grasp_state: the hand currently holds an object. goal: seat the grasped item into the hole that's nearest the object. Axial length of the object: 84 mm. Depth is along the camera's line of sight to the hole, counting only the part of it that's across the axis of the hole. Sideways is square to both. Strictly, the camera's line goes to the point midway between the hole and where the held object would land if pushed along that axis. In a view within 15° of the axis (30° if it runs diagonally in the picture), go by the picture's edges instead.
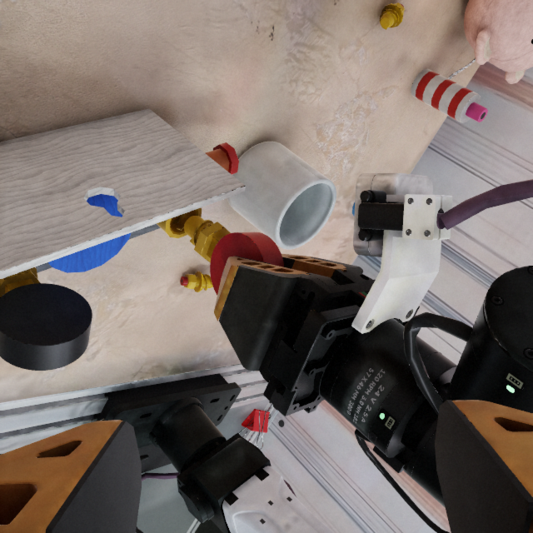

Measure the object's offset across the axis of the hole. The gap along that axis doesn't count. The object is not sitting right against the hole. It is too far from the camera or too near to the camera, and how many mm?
Too far from the camera, by 7.6 mm.
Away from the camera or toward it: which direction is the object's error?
Away from the camera.
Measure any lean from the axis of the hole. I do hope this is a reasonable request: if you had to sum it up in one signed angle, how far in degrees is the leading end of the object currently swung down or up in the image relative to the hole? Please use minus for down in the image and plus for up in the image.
-2.2°
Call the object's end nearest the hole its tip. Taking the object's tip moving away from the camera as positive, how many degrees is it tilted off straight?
2.7°
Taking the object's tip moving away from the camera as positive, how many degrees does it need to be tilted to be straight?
-2.7°
